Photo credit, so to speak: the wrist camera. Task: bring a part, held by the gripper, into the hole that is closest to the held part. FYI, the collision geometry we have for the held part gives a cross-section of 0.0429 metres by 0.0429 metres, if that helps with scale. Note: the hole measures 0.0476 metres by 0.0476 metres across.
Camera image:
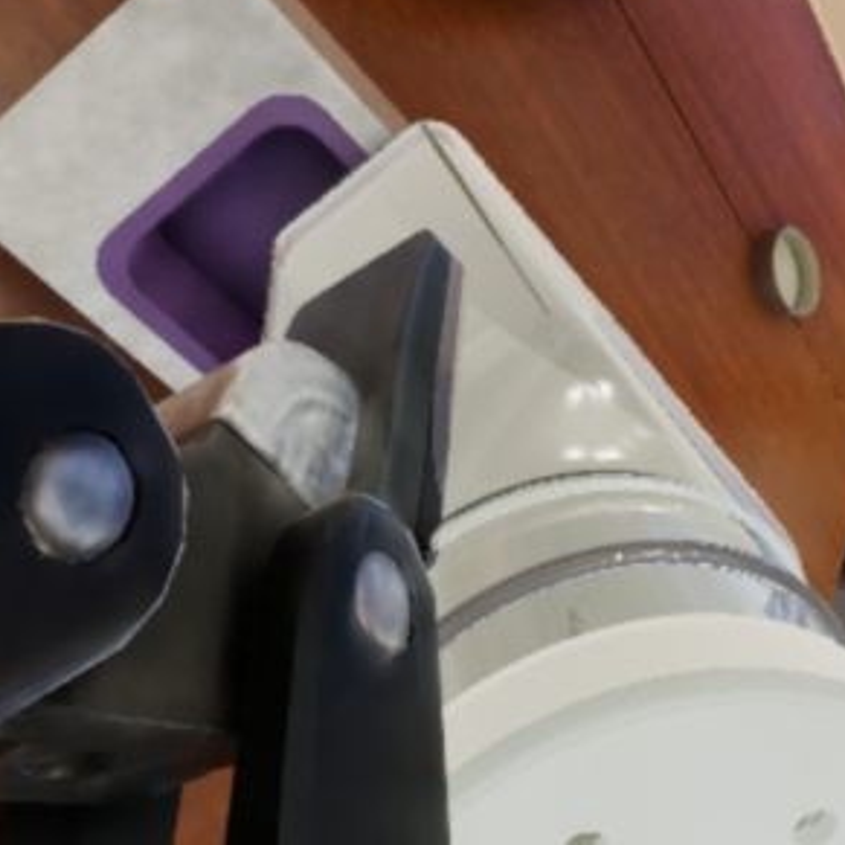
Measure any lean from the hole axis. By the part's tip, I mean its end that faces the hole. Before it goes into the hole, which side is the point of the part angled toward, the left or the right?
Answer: It's angled toward the left.
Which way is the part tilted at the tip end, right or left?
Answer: Left
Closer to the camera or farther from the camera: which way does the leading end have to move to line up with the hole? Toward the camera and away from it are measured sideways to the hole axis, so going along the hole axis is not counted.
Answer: farther
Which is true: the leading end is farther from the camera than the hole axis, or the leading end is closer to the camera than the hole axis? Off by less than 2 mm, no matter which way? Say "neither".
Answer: closer
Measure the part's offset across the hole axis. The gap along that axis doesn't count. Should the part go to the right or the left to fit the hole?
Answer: It should go to the left.
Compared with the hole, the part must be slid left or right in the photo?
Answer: Left
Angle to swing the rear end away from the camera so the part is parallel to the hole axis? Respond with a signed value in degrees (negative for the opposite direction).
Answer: 2
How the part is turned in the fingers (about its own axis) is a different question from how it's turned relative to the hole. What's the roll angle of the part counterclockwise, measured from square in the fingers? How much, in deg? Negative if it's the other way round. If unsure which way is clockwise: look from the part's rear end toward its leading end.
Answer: 0
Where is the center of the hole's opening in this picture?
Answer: x=284, y=271
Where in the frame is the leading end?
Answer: x=414, y=252
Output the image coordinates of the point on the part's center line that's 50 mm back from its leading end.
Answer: x=468, y=404
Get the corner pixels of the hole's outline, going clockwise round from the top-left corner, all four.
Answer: x=108, y=264, x=290, y=106, x=452, y=278, x=279, y=415
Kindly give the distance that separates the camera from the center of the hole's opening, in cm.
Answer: 14.8 cm
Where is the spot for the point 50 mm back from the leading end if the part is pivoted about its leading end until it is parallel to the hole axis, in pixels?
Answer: x=445, y=419
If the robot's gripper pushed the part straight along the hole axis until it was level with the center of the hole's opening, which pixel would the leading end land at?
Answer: x=413, y=245
